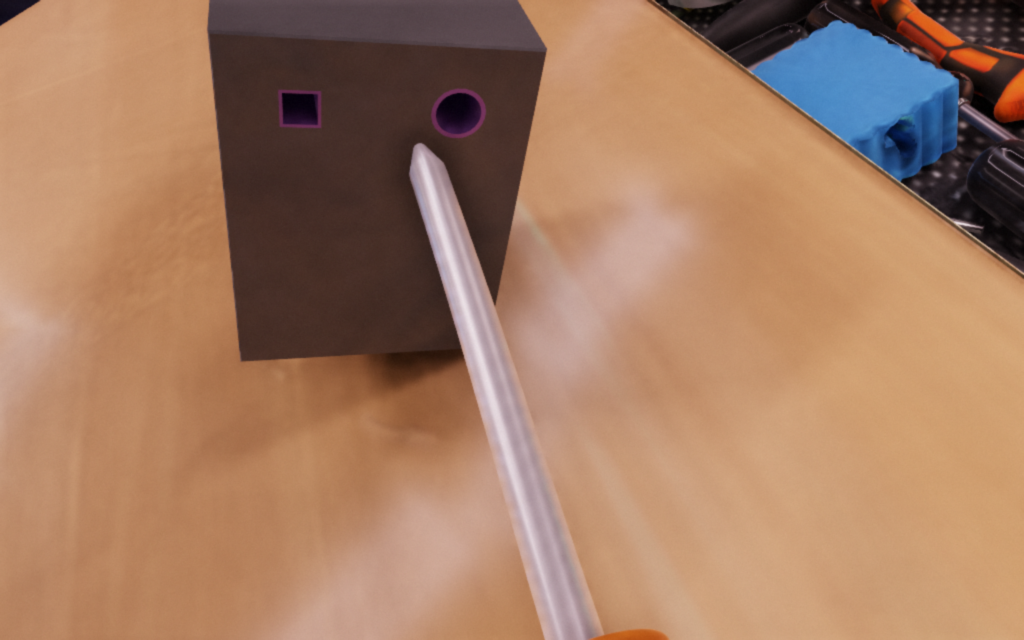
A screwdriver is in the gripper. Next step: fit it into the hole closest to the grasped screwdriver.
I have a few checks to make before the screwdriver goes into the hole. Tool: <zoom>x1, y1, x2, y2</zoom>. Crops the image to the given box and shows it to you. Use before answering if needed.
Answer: <zoom>240, 10, 580, 350</zoom>
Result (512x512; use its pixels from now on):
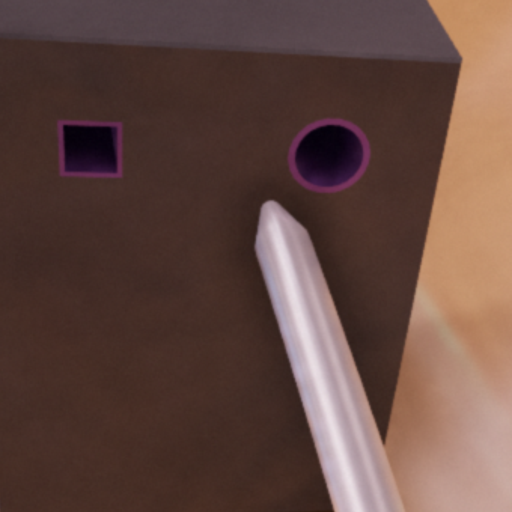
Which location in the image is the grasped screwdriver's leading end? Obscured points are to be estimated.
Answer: (270, 208)
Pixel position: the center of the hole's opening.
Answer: (329, 156)
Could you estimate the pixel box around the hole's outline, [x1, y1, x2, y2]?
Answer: [294, 124, 363, 186]
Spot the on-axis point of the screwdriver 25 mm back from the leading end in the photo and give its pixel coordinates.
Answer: (346, 440)
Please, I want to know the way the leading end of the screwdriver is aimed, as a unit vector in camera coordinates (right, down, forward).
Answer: [-0.28, -0.76, 0.58]
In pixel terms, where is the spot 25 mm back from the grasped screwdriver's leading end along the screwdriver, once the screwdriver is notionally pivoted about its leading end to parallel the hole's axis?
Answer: (329, 409)
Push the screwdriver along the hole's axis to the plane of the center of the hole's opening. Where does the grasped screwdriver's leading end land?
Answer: (251, 142)
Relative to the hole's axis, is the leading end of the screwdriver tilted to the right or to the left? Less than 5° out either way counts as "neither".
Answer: neither
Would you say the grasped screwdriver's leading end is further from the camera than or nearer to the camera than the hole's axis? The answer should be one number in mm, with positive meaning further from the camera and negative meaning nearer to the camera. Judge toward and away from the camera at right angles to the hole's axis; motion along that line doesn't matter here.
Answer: -3.7
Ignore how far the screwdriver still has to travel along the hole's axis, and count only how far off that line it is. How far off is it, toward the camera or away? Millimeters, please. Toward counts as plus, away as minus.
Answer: +3.7 mm
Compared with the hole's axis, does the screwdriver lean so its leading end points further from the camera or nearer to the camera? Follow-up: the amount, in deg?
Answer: Nearer, 8°
